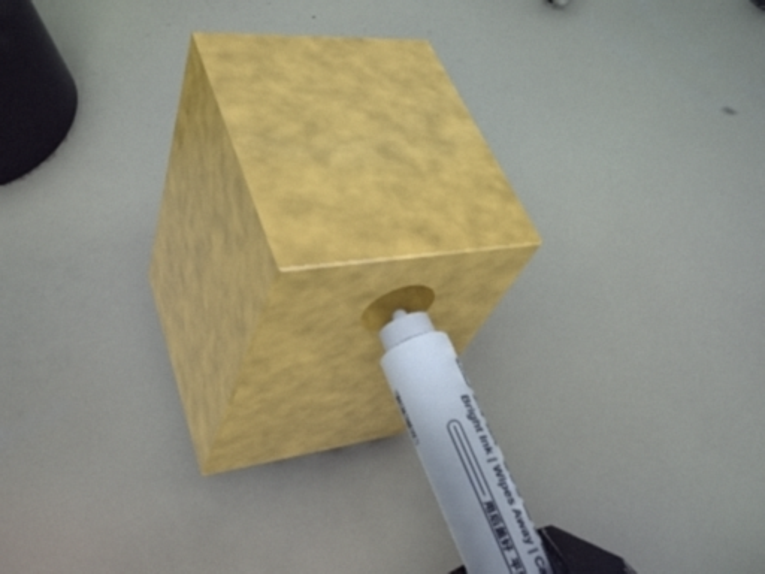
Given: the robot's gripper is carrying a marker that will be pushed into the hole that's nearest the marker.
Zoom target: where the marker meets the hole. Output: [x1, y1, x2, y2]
[250, 180, 580, 510]
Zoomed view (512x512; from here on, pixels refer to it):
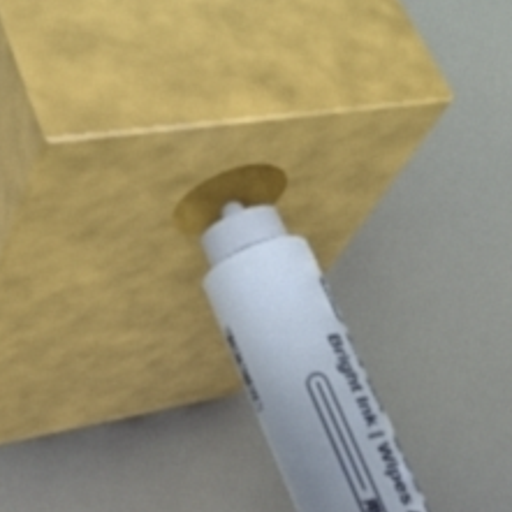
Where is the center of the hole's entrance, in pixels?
(230, 200)
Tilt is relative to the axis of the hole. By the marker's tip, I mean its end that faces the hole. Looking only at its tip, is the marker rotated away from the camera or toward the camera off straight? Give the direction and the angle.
Toward the camera, 7°
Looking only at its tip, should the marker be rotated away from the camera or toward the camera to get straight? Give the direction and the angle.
Away from the camera, 7°
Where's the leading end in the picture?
(228, 203)
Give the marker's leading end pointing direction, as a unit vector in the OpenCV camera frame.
[-0.37, -0.85, 0.37]
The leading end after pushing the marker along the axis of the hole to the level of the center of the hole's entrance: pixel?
(221, 187)
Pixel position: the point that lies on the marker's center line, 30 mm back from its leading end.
(329, 433)
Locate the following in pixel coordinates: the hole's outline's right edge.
(286, 176)
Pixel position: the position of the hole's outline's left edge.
(173, 225)
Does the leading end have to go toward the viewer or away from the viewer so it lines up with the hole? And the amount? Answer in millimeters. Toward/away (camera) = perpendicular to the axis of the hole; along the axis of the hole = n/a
away, 4.2 mm
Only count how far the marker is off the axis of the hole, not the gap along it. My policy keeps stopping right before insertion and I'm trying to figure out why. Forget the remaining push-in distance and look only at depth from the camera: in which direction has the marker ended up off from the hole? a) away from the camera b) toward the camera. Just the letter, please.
b
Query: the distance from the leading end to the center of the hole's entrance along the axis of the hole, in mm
2.4 mm
